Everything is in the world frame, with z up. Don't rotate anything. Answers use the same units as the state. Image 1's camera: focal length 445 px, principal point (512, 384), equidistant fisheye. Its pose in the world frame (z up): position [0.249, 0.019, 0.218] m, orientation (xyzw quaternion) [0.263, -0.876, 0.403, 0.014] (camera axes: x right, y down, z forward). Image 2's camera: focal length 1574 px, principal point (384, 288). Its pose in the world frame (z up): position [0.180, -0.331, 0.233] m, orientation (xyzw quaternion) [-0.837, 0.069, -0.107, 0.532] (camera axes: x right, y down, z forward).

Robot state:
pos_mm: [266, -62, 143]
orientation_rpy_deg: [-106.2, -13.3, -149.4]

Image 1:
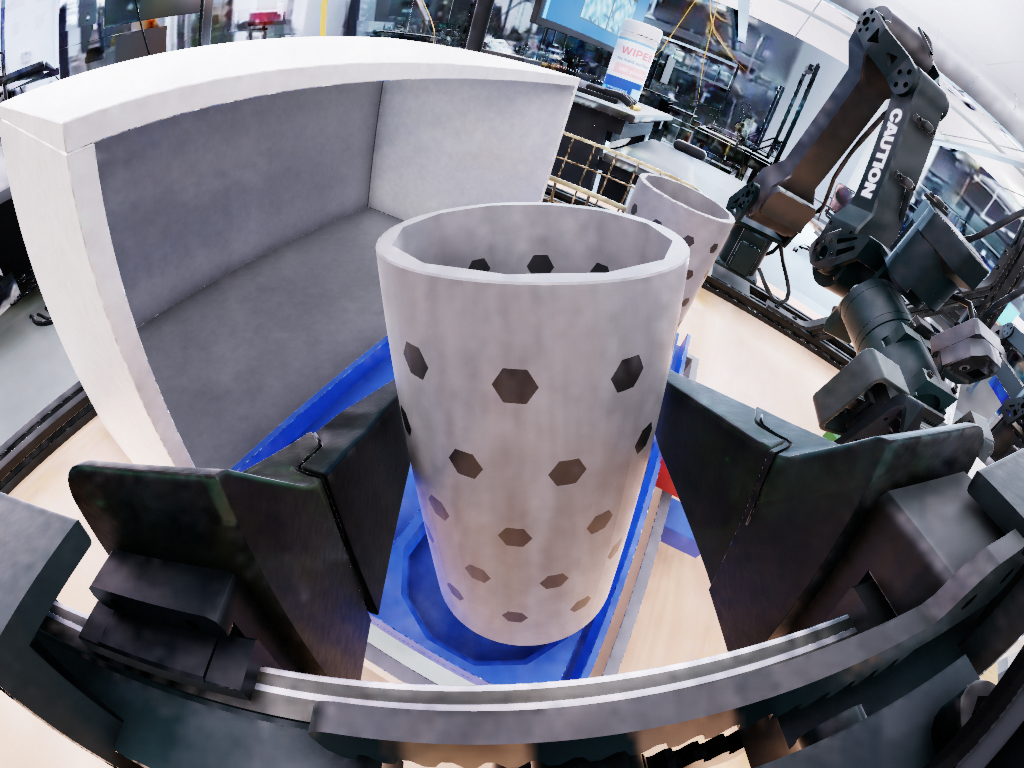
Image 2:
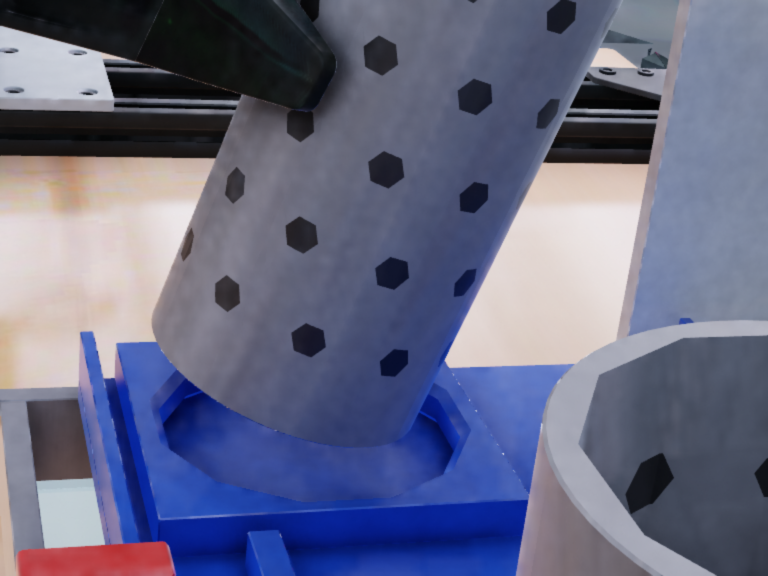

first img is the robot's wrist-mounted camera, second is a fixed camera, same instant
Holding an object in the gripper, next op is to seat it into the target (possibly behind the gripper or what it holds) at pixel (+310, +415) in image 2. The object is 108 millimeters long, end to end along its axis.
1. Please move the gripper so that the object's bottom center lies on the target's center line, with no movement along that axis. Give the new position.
[273, -60, 143]
